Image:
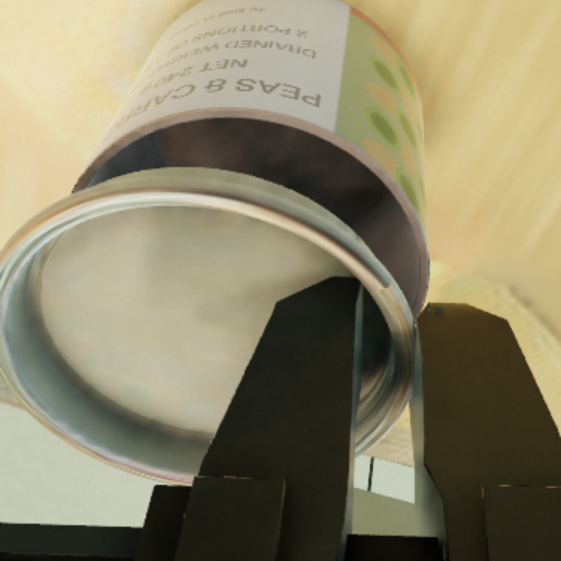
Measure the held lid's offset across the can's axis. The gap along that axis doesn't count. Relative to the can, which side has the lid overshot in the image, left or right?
Left
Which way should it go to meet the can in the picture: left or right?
Right
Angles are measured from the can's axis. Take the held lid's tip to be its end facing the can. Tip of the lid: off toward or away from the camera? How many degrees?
Toward, 3°
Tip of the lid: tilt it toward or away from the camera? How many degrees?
Away, 3°
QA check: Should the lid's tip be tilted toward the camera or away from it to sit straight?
The tip should be tilted 3° away from the camera.
